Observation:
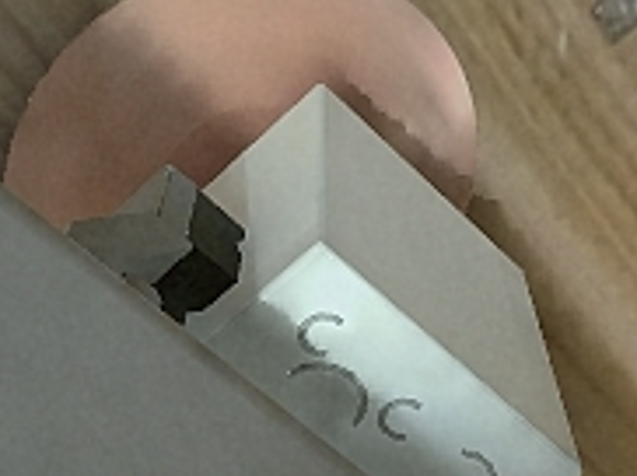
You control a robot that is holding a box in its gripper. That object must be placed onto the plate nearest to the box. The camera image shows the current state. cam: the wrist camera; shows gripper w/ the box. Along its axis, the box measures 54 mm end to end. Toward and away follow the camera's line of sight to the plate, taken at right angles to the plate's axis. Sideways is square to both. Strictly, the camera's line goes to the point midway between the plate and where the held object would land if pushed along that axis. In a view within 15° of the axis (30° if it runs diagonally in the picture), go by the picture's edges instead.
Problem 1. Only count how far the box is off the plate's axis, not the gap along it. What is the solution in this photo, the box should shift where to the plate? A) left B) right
A
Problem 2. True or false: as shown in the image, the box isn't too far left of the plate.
True
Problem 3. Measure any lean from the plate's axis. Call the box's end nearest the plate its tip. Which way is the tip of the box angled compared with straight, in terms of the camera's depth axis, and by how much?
Away from the camera, 8.9°
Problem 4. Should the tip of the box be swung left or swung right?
It should be swung left.
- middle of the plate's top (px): (269, 214)
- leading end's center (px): (320, 270)
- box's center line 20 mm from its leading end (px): (319, 334)
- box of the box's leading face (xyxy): [114, 79, 524, 432]
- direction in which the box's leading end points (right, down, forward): [-0.02, -0.43, 0.90]
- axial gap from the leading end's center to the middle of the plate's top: 23.0 mm
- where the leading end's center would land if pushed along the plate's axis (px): (283, 210)
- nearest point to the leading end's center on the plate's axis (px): (305, 274)
